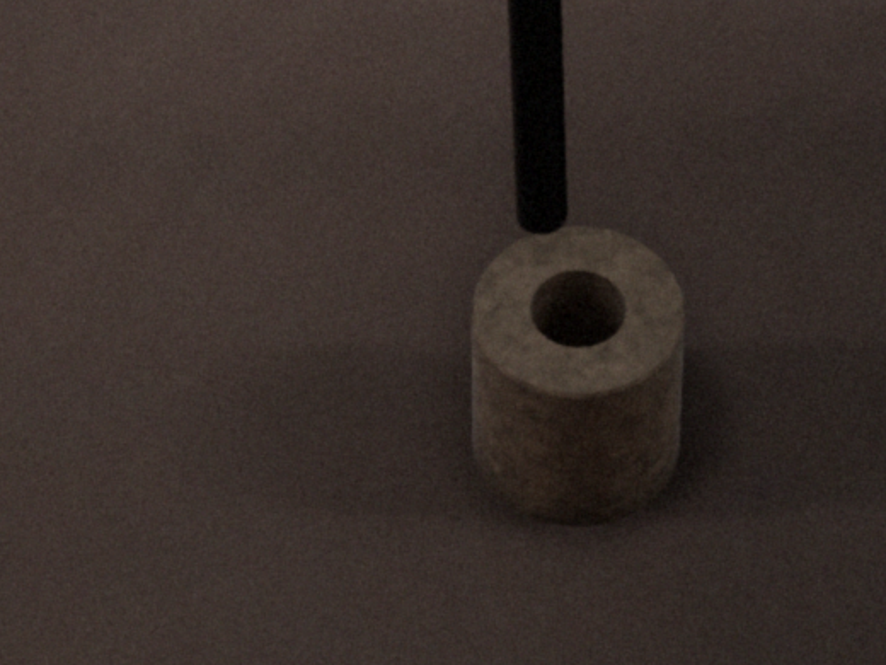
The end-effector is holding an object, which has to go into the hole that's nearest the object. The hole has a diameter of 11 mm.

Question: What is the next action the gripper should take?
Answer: Shift the object 4.3 mm right. Then slide it straight in.
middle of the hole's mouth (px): x=578, y=308
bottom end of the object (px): x=541, y=214
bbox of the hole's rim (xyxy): [530, 270, 625, 347]
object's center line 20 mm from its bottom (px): x=537, y=99
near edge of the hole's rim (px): x=577, y=347
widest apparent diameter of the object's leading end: 51 px
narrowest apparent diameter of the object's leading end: 39 px
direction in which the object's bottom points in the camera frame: [0.03, 0.62, 0.78]
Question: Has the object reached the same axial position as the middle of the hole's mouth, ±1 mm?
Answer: no
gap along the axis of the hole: 15.3 mm
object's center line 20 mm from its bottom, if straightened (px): x=542, y=103
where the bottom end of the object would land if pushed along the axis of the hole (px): x=541, y=296
